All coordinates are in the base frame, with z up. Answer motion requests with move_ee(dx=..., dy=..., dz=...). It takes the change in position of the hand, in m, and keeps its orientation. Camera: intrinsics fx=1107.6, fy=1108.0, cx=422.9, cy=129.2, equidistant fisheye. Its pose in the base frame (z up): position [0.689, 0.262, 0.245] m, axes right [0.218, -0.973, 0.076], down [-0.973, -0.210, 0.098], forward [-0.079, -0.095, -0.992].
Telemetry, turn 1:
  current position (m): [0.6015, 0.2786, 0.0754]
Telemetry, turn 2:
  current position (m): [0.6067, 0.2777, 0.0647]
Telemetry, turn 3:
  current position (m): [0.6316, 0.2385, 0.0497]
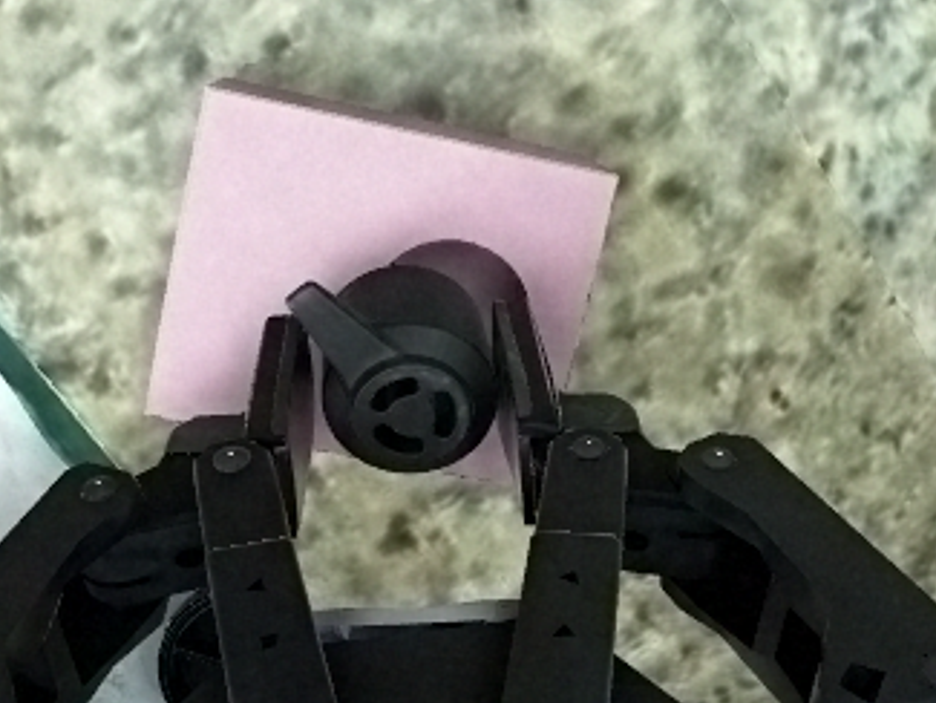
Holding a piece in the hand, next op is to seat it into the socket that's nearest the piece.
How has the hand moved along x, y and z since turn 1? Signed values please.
[0.0301, -0.0401, -0.0257]

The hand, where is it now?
[0.6316, 0.2385, 0.0497]

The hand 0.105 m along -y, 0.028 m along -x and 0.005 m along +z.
move_ee(dx=-0.0280, dy=-0.1050, dz=0.0050)

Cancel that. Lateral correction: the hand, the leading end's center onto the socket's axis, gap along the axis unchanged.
move_ee(dx=0.0043, dy=-0.0087, dz=0.0000)
